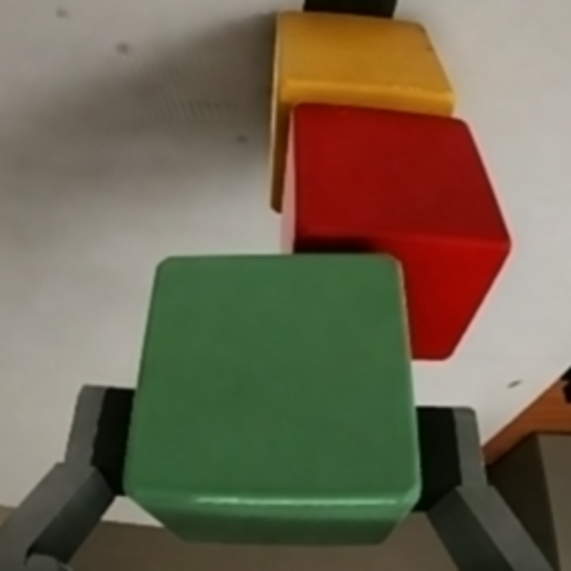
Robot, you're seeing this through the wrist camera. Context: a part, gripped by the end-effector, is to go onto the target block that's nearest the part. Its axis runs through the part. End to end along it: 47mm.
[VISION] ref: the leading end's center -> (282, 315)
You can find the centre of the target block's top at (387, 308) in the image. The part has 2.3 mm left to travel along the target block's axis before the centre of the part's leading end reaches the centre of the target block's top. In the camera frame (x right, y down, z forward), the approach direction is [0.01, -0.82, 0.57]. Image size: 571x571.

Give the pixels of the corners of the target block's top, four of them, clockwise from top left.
(294, 229), (517, 246), (450, 364), (278, 358)
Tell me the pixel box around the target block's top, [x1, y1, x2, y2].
[278, 229, 517, 364]
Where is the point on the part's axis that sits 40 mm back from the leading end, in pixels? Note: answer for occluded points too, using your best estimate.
(277, 492)
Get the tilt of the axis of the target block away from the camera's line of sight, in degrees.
54°
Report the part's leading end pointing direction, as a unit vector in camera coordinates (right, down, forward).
[0.03, -0.86, 0.51]
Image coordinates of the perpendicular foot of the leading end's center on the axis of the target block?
(388, 316)
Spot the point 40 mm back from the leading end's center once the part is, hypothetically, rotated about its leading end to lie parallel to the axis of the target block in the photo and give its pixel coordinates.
(281, 487)
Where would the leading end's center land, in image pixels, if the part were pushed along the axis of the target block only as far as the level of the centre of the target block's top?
(282, 307)
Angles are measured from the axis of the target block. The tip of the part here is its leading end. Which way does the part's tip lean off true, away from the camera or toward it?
Toward
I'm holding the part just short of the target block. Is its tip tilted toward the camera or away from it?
Toward the camera.
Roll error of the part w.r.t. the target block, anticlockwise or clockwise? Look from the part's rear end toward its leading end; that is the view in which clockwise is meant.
Anticlockwise
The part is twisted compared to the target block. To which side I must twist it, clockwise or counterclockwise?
Clockwise
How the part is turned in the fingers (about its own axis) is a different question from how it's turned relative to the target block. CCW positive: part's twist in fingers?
+7°
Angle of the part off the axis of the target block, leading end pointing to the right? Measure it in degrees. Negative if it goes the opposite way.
+2
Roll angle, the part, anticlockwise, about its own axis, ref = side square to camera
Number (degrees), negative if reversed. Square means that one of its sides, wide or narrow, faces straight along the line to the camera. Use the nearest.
+3
